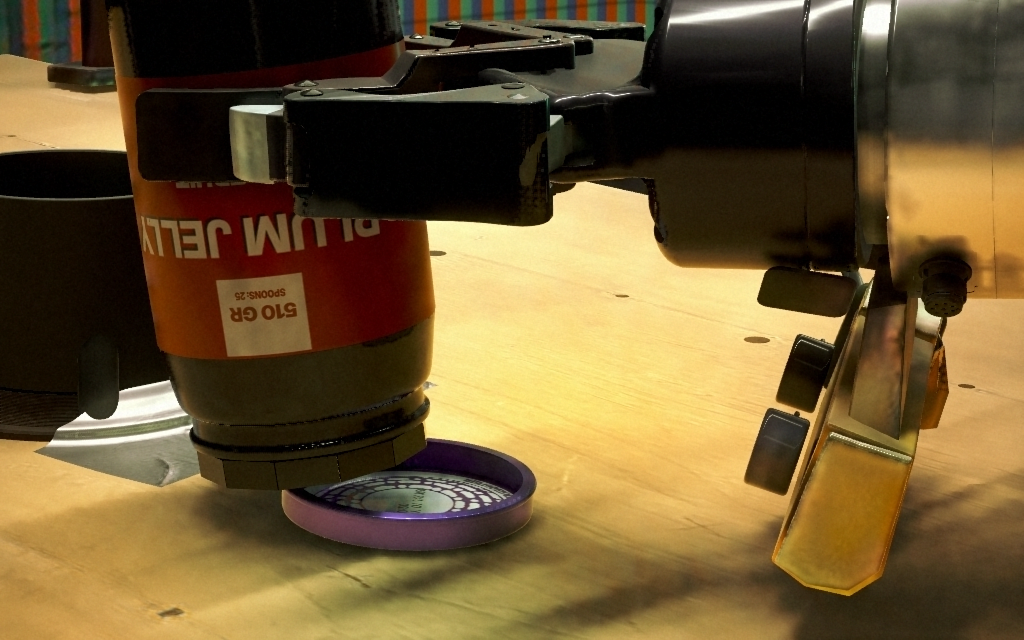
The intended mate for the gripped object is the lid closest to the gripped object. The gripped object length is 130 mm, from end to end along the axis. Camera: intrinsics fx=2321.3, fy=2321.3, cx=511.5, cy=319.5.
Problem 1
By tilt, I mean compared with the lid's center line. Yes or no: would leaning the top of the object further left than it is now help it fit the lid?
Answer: no

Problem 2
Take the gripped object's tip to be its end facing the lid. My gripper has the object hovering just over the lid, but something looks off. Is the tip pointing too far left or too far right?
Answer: Too far right.

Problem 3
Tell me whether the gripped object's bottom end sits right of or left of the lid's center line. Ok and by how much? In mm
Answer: 24.2 mm left

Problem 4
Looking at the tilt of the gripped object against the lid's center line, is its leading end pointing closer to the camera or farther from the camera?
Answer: closer

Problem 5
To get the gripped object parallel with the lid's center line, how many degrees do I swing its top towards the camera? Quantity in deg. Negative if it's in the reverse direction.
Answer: 3
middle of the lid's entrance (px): x=408, y=476
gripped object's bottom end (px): x=315, y=455
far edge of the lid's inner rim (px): x=406, y=440
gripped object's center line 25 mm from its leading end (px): x=302, y=361
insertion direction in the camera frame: [-0.03, 0.97, 0.26]
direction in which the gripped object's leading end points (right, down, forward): [0.11, 0.97, 0.22]
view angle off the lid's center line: 71°
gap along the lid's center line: 5.6 mm
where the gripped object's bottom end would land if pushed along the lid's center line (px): x=315, y=475
